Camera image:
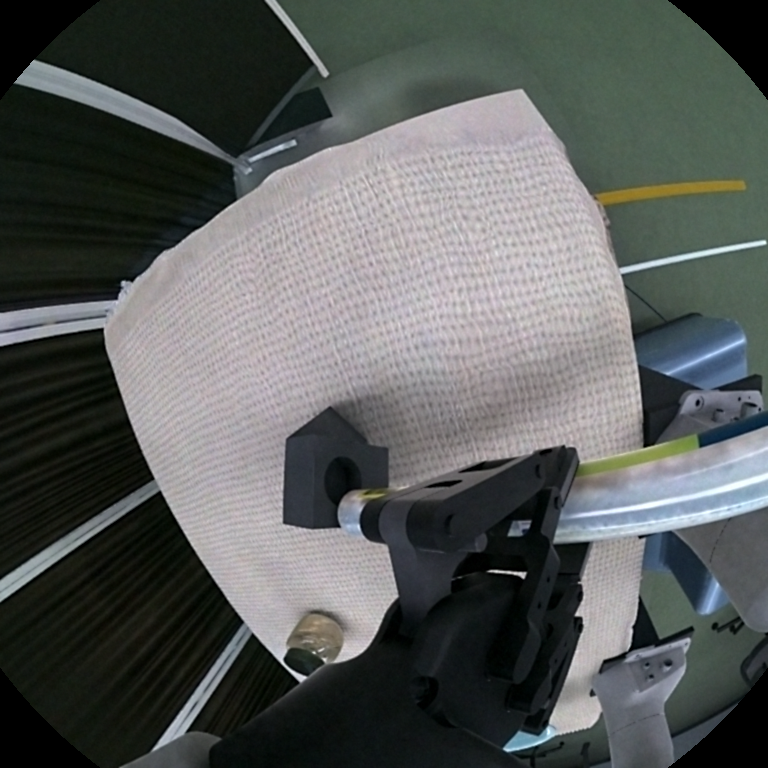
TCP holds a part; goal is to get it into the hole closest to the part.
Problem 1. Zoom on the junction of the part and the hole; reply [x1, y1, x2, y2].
[250, 390, 450, 590]
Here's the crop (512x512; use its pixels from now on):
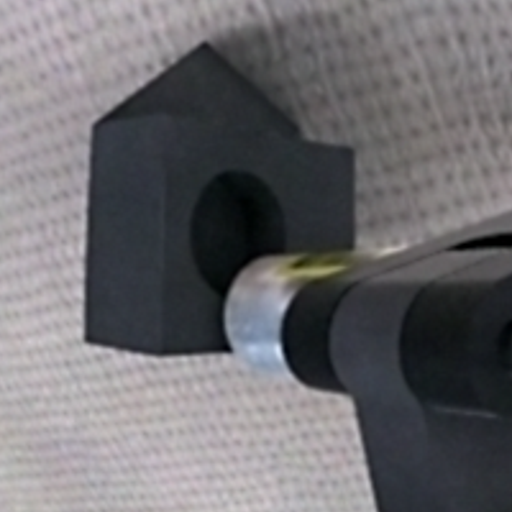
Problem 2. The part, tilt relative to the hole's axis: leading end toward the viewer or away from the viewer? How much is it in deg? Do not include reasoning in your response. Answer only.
8° away
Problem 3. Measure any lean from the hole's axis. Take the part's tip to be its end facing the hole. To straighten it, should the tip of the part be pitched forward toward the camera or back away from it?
The tip should be pitched forward toward the camera.
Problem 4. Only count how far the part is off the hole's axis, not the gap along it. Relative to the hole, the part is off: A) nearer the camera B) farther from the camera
B
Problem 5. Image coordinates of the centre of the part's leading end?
[273, 316]
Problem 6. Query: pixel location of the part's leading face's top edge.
[273, 256]
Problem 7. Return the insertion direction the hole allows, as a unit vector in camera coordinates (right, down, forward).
[-0.77, 0.21, 0.60]
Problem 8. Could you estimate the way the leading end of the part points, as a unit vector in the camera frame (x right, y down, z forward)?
[-0.67, 0.27, 0.69]
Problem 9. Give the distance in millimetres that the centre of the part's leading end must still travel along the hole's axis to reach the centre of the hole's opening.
4.7 mm
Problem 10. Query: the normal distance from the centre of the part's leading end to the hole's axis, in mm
26.9
